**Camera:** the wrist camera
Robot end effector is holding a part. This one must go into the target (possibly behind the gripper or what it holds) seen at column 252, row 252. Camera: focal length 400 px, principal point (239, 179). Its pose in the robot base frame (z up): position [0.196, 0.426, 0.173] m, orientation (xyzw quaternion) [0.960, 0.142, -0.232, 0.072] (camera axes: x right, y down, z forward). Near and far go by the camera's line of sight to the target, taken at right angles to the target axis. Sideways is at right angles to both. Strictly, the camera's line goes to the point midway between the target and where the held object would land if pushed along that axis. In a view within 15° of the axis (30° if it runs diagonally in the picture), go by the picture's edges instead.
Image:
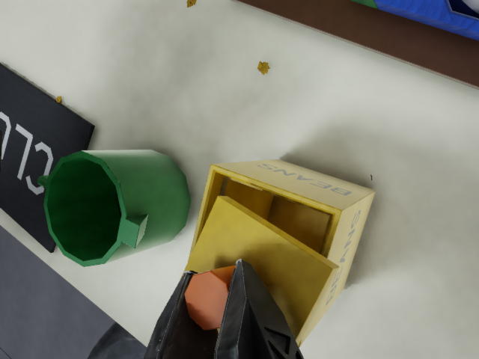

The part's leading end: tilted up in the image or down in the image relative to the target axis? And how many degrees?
9 deg down

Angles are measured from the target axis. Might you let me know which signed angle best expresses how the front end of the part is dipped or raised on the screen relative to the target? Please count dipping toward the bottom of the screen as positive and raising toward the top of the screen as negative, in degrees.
+9°

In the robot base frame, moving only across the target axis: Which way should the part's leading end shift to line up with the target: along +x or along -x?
-x

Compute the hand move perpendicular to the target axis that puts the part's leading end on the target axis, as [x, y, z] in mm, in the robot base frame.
[-6.9, 7.4, 0.0]

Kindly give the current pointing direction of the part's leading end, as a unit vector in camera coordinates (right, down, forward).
[0.53, 0.08, 0.85]

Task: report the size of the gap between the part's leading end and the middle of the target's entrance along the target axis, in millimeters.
10.0

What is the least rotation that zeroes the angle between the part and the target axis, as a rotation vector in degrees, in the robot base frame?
[7, 7, 0]

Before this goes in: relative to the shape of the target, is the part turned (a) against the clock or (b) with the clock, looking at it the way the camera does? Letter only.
b

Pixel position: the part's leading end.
(252, 287)

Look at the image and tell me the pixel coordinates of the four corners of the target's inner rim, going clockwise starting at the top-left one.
(213, 170), (334, 214), (295, 340), (186, 283)

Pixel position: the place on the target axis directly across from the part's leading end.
(240, 259)

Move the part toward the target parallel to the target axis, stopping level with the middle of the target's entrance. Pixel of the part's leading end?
(264, 278)

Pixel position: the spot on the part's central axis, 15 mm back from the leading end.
(228, 294)
